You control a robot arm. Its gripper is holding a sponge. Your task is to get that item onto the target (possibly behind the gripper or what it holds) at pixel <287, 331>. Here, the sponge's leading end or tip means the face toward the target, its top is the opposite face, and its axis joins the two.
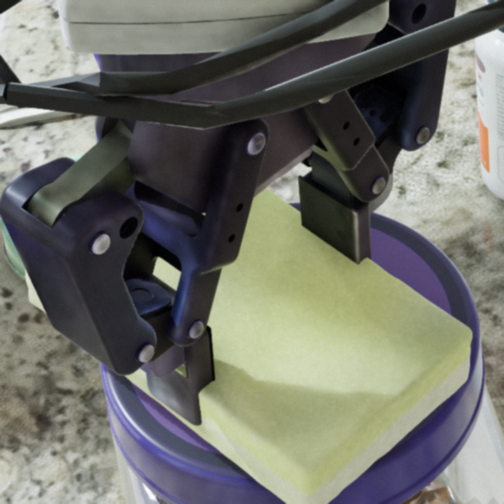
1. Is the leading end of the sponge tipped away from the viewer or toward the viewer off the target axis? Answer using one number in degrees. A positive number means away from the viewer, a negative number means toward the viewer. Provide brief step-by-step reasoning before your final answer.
If it were straight, the sponge would be seen about 43° from end-on
It's seen about 39° from end-on
Its top leans 43 - 39 = 4° toward the viewer, so its leading end points away from the viewer
Final answer: 4

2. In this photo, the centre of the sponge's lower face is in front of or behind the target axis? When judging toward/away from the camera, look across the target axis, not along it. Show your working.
Leading end at (244,338), target at (287,331)
Gap along the axis ≈ 12.5 mm
Pushed straight on, it lands at (249,366)
Its miss has a component of 28.4 px toward the viewer
Scale that way ≈ 2.5 px/mm
Offset = 28.4 / 2.5 = 11.4 mm
Final answer: In front

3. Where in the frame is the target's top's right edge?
(473,300)

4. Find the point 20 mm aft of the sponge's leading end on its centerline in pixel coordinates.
(242,293)

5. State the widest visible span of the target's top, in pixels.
376 px

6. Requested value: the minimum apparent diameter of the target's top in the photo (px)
275 px

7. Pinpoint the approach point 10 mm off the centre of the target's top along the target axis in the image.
(284,308)

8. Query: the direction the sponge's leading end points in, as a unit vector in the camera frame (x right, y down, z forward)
[0.02, 0.67, 0.74]
